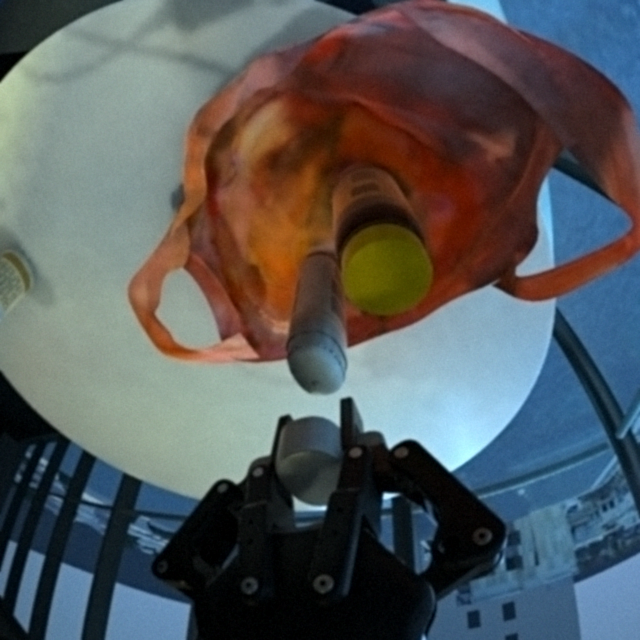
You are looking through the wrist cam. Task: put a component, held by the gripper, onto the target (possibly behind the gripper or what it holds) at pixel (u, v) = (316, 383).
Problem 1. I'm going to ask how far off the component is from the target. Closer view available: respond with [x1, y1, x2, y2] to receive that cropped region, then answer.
[250, 330, 410, 490]
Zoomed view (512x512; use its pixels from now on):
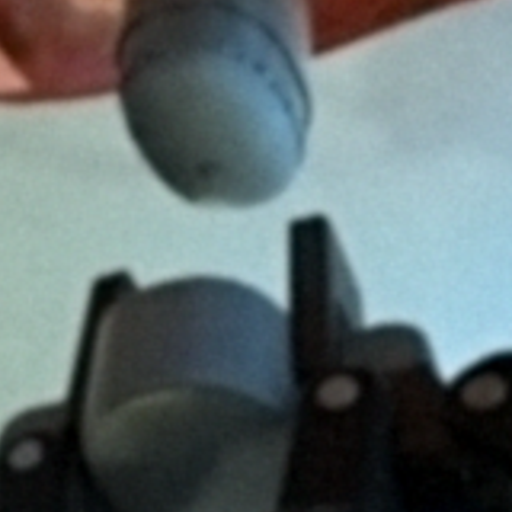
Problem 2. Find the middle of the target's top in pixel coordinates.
(211, 172)
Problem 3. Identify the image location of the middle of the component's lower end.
(216, 380)
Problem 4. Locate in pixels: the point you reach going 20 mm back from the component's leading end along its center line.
(212, 481)
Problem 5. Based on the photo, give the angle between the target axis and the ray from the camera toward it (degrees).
52°
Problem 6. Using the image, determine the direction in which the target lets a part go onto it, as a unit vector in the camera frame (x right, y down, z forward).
[0.03, -0.64, 0.76]
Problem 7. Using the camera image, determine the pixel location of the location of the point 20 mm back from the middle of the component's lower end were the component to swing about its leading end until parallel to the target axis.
(211, 500)
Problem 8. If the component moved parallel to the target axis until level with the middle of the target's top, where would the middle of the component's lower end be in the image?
(224, 202)
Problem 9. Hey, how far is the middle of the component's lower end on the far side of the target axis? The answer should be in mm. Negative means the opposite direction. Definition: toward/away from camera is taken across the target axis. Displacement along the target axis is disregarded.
8.3
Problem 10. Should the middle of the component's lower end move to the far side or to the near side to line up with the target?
near side
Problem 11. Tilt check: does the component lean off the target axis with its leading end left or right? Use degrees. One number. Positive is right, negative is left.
0
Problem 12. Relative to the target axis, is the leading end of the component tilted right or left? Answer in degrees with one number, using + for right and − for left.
0
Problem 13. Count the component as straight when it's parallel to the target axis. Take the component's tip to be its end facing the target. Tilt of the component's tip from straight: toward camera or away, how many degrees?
Away, 17°
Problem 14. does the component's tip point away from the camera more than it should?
yes
